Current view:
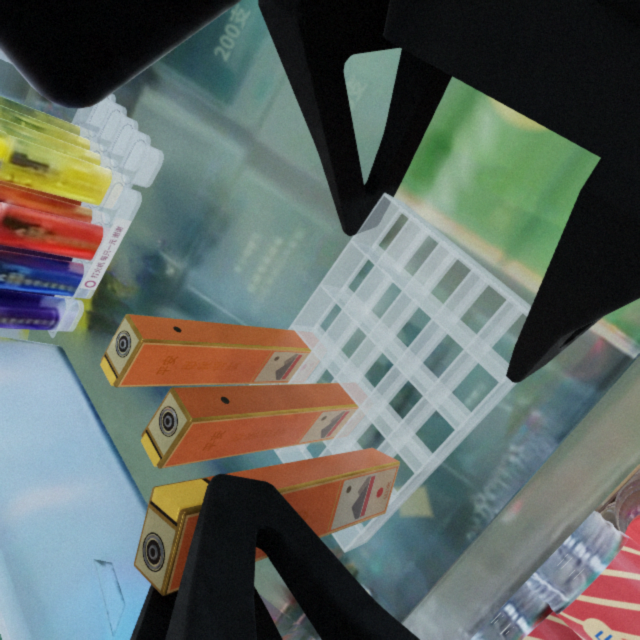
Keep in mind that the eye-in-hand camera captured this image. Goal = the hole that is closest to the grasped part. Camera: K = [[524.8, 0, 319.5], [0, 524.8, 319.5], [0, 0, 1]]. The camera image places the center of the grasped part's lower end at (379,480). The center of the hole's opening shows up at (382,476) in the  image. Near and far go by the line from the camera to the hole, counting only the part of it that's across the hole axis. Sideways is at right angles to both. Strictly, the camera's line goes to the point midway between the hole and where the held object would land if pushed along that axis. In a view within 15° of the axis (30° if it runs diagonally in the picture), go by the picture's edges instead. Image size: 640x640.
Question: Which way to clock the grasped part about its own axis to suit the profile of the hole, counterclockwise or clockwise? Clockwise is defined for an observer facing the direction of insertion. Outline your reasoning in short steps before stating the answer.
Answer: Across its leading end, its midline runs from (371,505) to (386,453)
Matched to the hole, that would run from (363,497) to (395,461)
So it's rolled about 25° counterclockwise
So: clockwise

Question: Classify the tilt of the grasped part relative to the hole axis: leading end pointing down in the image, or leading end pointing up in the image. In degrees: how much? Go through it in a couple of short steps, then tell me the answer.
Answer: Leading end at (379,480)
50 mm back along its center line: (268,510)
If it were straight, that would be at (271,513)
The difference has a component of 4.5 px up in the image
At about 4.4 px/mm, that's 4.5 / 4.4 = 1.0 mm
Its tail end leans asin(1.0 / 50) = 1° that way, so its leading end points down in the image
So: 1 deg down

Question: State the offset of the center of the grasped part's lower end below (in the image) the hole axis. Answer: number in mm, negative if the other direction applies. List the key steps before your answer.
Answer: Leading end at (379,480), hole at (382,476)
Gap along the axis ≈ 2.4 mm
Pushed straight in, it lands at (382,478)
Its miss has a component of 2.3 px down in the image
Scale that way ≈ 3.31 px/mm
Offset = 2.3 / 3.31 = 0.7 mm
So: 0.7

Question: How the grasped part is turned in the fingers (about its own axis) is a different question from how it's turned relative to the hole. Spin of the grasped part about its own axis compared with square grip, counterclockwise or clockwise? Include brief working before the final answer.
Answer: Across its leading end, its midline runs from (371,505) to (386,453)
Square in the fingers, that would run from (363,498) to (395,461)
So it's rolled about 24° counterclockwise
So: counterclockwise

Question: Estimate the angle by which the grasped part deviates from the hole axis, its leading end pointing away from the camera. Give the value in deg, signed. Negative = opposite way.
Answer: -1

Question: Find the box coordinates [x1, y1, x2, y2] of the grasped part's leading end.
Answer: [357, 446, 401, 514]

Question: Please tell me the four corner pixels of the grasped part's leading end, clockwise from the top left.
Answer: (372,446), (401,461), (386,514), (357,497)

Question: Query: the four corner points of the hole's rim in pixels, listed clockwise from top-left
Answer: (386,441), (414,473), (378,512), (353,479)

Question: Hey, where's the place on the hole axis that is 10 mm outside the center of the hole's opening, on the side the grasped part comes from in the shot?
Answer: (366,481)
